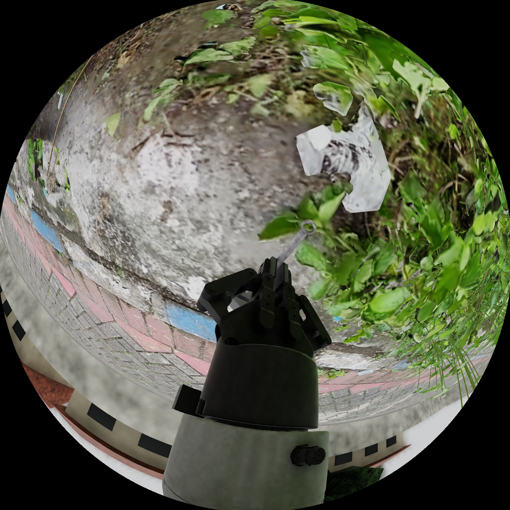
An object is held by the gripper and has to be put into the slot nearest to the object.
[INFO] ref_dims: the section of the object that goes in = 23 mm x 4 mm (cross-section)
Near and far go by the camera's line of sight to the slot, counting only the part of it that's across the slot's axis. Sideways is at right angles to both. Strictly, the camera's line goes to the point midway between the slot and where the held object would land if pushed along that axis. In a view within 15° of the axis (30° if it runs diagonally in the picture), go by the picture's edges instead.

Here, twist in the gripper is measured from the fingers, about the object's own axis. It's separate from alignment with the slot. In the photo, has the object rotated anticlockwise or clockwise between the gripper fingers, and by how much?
It has rotated 10° clockwise between the fingers.
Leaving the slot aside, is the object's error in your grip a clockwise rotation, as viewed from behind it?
Yes
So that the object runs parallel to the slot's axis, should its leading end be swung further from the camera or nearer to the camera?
nearer
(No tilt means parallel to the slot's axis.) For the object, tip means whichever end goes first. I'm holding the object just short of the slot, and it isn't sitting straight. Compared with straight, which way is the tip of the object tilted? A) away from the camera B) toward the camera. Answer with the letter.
A
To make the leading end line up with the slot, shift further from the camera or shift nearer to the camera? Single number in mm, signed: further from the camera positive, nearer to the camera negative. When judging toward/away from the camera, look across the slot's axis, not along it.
+2.2
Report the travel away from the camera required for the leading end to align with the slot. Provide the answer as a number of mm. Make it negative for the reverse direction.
+2.2
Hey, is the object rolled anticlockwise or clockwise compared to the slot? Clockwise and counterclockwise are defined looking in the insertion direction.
clockwise
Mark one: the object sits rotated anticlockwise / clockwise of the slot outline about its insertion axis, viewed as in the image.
clockwise
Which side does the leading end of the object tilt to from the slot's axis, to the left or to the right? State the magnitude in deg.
0°
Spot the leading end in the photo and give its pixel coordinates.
[249, 294]
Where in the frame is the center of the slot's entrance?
[245, 299]
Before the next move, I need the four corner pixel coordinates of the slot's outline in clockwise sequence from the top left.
[238, 293], [253, 300], [252, 304], [237, 297]
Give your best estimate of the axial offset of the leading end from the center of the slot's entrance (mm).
15.1 mm
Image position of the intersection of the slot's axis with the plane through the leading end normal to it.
[250, 294]
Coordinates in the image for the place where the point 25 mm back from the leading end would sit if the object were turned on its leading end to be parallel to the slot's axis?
[257, 285]
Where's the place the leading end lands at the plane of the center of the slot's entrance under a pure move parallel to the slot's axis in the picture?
[244, 300]
